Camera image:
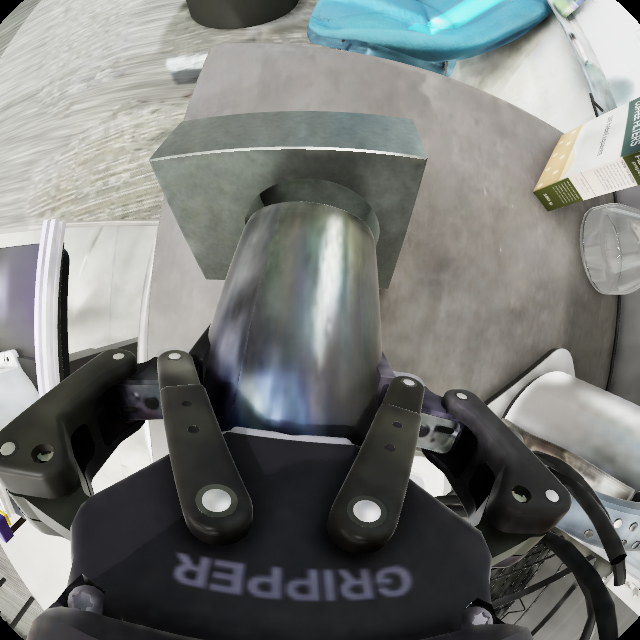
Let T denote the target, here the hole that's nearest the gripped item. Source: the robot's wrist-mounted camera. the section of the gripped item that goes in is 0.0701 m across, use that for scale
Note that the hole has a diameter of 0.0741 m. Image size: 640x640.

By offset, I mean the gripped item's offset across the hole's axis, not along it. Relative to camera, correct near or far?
Far
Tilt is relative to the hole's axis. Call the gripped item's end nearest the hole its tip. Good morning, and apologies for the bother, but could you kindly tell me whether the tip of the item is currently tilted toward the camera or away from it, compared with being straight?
Toward
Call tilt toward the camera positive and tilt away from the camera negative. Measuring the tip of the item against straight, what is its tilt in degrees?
+19°
